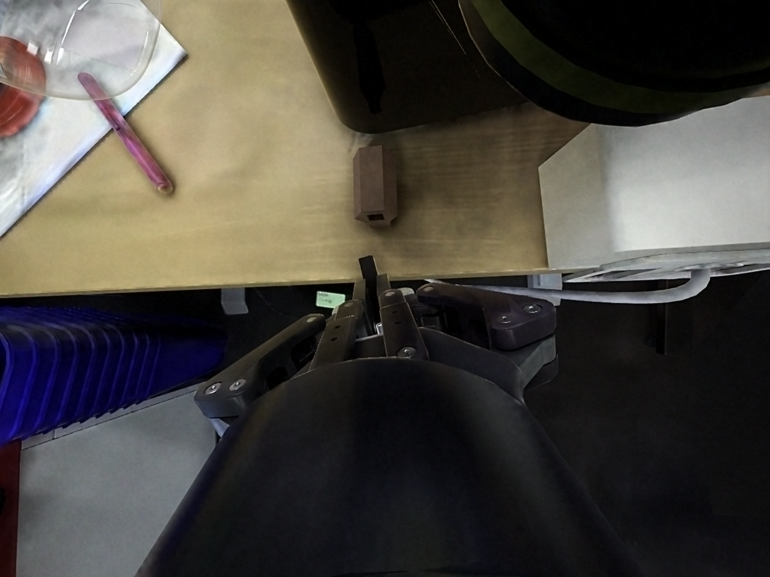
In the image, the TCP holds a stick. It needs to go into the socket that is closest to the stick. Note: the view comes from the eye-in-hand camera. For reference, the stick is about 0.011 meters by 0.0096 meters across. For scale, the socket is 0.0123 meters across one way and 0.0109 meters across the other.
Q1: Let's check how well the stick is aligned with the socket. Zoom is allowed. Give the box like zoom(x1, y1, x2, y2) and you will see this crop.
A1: zoom(290, 170, 460, 340)
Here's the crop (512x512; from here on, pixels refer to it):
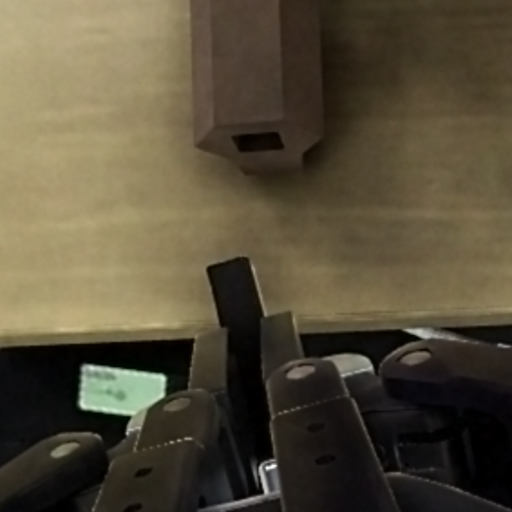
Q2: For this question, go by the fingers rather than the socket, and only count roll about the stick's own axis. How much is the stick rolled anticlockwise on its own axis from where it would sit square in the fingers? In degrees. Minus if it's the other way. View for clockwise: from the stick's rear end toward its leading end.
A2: -0.2
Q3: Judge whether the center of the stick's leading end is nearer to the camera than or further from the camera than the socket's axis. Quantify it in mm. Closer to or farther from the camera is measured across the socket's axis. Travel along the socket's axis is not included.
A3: Nearer, 6 mm
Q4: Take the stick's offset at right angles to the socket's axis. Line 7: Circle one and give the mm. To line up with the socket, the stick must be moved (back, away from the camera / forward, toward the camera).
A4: Back, away from the camera, 6 mm
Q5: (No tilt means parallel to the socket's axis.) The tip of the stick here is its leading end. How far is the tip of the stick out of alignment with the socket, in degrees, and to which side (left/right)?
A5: 12.5 degrees, left
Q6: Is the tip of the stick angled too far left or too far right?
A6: Too far left
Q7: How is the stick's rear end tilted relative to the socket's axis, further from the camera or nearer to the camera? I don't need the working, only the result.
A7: Nearer
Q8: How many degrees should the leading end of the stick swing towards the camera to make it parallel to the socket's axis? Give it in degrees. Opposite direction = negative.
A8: 5.1
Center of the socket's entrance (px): [258, 142]
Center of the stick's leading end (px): [229, 265]
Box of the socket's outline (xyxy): [229, 131, 285, 152]
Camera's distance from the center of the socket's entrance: 20.2 cm
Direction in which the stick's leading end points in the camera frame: [-0.25, -0.95, 0.16]
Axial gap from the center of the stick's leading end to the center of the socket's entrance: 30 mm
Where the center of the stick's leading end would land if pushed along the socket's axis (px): [225, 133]
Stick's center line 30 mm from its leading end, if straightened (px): [233, 403]
